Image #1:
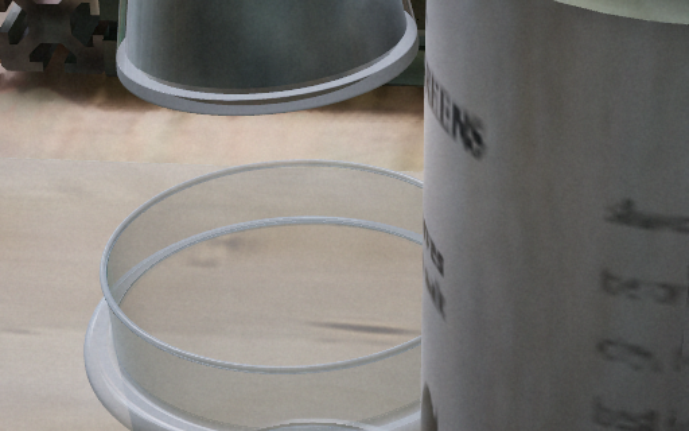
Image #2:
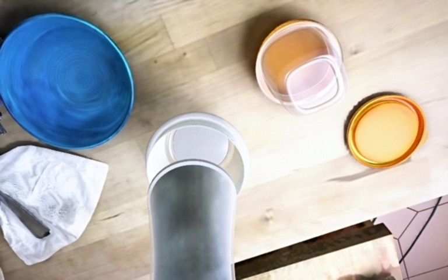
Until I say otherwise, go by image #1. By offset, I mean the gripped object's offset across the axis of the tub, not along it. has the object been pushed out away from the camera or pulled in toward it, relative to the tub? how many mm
pulled in toward the camera, 3.2 mm
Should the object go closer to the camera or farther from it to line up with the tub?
Farther
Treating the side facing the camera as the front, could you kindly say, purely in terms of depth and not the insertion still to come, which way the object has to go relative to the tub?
Toward the back
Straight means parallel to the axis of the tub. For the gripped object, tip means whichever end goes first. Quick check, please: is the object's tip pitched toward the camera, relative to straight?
Yes
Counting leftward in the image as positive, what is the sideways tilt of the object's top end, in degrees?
3°
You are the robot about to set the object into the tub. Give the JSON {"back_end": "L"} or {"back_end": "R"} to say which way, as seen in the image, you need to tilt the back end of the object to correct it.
{"back_end": "R"}
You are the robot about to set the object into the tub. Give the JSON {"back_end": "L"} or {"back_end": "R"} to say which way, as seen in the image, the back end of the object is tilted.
{"back_end": "L"}
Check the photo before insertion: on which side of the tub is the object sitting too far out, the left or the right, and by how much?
The left, 3.8 mm
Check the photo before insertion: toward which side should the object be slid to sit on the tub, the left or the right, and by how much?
The right, 3.8 mm
